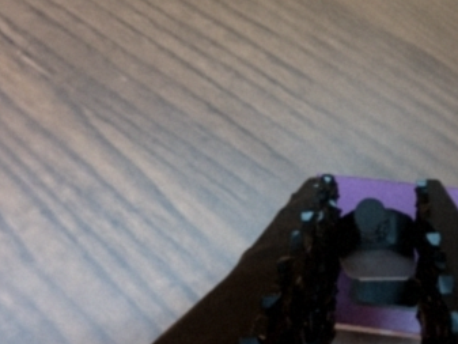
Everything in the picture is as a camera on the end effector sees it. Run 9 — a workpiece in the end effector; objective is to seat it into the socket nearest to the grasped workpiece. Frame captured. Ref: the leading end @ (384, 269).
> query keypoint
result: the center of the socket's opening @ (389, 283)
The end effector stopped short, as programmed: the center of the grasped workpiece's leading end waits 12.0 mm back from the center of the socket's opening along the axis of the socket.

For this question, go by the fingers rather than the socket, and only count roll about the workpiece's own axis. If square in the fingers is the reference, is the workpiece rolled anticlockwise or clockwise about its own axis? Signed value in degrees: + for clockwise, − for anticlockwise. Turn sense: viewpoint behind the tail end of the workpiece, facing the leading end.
2
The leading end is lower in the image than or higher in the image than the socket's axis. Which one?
Higher
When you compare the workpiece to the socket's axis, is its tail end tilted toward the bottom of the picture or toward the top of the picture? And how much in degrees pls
Up, 3°
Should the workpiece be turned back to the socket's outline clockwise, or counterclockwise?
clockwise
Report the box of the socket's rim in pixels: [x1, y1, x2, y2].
[354, 259, 423, 308]
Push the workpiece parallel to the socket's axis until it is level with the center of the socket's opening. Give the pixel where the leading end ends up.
(385, 277)
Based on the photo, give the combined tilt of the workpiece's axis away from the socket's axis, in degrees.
4°
